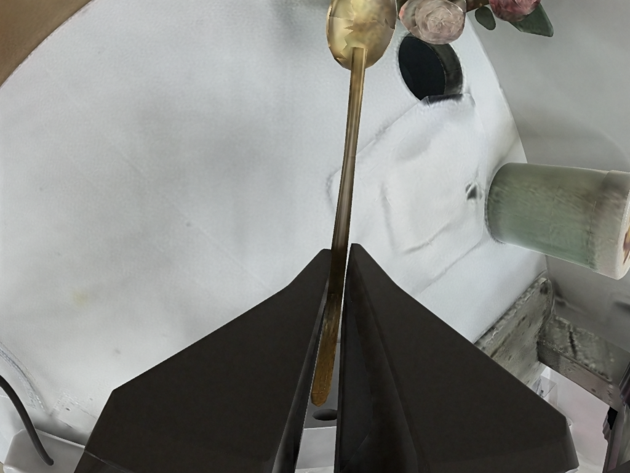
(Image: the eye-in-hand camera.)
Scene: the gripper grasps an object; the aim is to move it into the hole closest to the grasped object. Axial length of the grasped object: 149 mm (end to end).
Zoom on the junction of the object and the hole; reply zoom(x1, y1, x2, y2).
zoom(260, 360, 360, 460)
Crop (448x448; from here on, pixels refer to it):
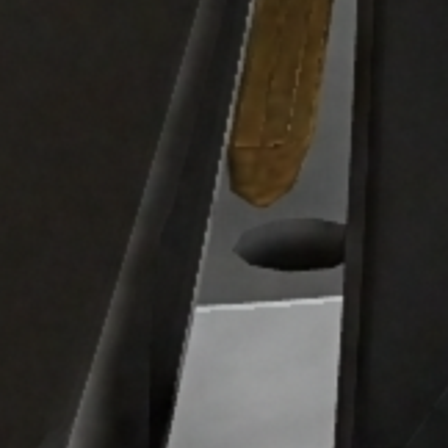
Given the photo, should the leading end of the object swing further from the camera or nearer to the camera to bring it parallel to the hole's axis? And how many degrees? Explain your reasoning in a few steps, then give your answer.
Leading end at [260, 201]
20 mm back along its center line: [281, 60]
If it were straight, that would be at [288, 38]
The difference has a component of 20.8 px nearer to the camera
At about 6.95 px/mm, that's 20.8 / 6.95 = 3.0 mm
Its tail end leans asin(3.0 / 20) = 9° that way, so its leading end points further from the camera
Answer: Nearer, 9 degrees
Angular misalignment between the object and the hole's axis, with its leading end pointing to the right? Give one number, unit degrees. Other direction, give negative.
0
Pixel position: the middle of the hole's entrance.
[300, 244]
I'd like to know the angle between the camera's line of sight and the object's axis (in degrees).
38 degrees
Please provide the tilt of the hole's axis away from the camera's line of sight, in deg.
45 degrees
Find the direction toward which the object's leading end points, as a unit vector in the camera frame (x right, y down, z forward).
[-0.08, 0.93, 0.35]
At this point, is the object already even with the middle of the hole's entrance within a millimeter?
No
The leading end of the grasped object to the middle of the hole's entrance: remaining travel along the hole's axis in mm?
5.2 mm
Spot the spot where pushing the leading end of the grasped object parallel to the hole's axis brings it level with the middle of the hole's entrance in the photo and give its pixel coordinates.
[254, 238]
